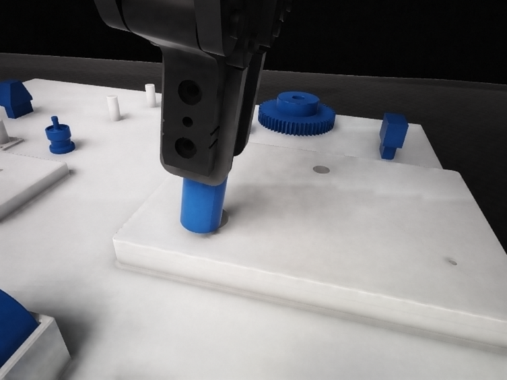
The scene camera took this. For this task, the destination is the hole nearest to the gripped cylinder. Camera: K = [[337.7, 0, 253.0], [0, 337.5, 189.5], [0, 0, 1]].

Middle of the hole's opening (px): (208, 217)
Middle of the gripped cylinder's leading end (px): (200, 220)
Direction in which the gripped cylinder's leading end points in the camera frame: [-0.18, 0.81, 0.56]
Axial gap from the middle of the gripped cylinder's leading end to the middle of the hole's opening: 3 mm
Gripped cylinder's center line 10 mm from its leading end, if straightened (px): (199, 200)
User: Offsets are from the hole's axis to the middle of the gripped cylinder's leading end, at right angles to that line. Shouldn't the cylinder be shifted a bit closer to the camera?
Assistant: No
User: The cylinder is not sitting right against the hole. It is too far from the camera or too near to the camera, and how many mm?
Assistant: Too near to the camera, by 6 mm.
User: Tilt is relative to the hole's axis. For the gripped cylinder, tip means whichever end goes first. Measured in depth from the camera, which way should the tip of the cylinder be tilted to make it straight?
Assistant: Toward the camera
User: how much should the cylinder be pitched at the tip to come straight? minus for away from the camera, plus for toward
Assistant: +3°
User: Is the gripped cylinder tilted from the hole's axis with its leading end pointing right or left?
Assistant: Left
